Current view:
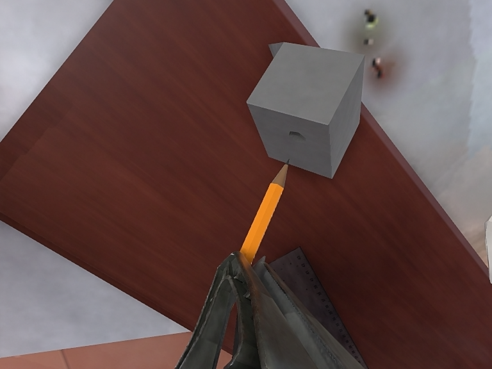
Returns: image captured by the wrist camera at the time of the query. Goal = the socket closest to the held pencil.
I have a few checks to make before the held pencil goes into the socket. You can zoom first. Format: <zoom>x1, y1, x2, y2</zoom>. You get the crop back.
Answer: <zoom>230, 100, 330, 200</zoom>
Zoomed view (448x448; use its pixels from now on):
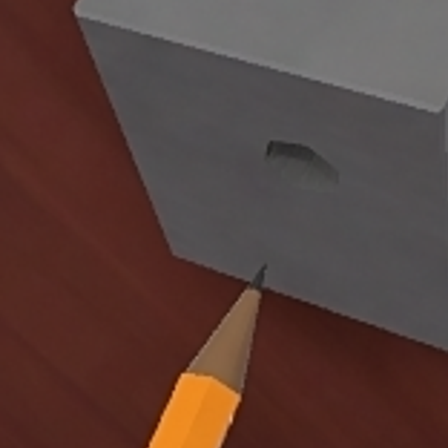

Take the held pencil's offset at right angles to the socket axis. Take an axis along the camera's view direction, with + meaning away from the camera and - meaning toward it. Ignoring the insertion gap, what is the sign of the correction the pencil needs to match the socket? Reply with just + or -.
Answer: -

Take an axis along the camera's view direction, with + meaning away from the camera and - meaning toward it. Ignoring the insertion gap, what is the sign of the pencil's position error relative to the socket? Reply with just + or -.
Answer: +

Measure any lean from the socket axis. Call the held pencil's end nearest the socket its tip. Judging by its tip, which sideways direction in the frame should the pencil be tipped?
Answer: Right

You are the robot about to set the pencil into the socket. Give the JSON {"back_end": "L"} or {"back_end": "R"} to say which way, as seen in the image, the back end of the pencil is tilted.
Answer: {"back_end": "R"}

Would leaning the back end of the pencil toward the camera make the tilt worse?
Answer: Yes
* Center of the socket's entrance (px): [301, 167]
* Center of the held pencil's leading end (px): [265, 264]
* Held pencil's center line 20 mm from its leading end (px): [199, 414]
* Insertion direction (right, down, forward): [0.48, -0.84, 0.27]
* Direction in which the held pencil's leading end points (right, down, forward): [0.41, -0.85, 0.34]

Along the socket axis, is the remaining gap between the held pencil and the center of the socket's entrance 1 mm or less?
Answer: No
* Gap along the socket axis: 12 mm
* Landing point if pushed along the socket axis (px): [310, 181]
